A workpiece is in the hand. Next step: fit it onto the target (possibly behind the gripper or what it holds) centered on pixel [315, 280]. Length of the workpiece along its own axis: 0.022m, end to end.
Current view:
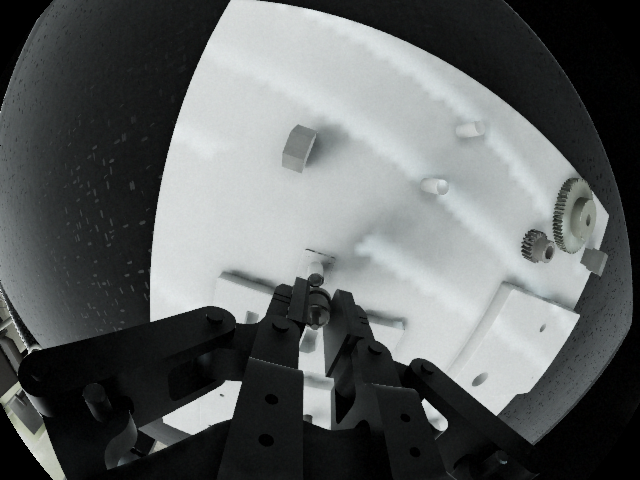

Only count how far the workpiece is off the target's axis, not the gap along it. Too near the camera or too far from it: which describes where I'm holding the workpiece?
Too far from it.
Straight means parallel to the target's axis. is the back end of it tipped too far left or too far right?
left
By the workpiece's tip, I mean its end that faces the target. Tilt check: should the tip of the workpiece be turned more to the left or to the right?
left
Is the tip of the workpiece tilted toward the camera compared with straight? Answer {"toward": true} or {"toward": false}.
{"toward": true}
